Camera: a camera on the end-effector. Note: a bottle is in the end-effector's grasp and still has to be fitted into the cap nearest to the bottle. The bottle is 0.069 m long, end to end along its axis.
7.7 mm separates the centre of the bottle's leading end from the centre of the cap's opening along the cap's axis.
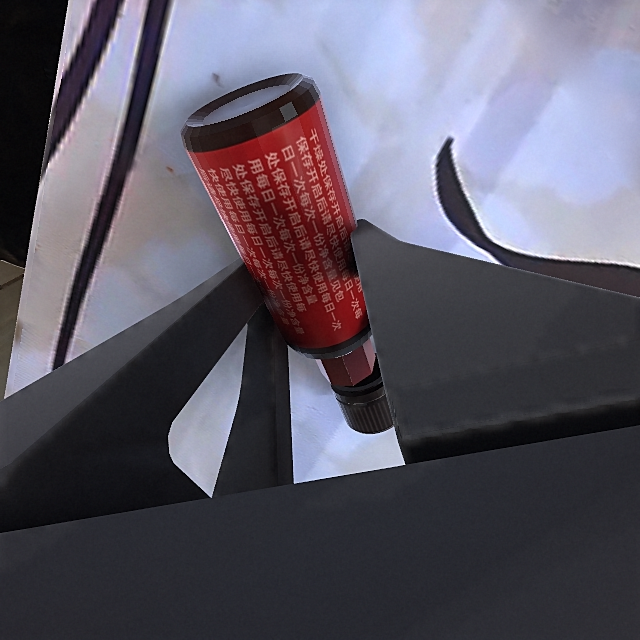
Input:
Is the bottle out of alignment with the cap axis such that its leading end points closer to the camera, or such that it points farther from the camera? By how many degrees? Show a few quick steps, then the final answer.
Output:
If it were straight, the bottle would be seen about 58° from end-on
It's seen about 44° from end-on
Its back end leans 58 - 44 = 14° closer to the camera, so its leading end points farther from the camera
=> farther, 14°
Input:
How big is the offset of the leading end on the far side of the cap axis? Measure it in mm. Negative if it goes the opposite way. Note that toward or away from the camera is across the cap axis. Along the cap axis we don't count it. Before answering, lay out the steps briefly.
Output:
Leading end at (348, 364), cap at (361, 371)
Gap along the axis ≈ 7.7 mm
Pushed straight in, it lands at (356, 386)
Its miss has a component of 12.9 px closer to the camera
Scale that way ≈ 1.98 px/mm
Offset = 12.9 / 1.98 = 6.5 mm
=> -6.5
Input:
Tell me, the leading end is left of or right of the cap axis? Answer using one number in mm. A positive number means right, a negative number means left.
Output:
-2.7
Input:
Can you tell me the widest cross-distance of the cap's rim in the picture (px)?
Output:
52 px
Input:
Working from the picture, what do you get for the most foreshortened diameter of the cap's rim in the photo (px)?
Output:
29 px
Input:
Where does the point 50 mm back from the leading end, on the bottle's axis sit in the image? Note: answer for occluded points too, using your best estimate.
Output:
(283, 199)
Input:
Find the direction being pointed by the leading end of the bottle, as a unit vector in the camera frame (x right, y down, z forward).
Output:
[0.30, 0.72, 0.63]
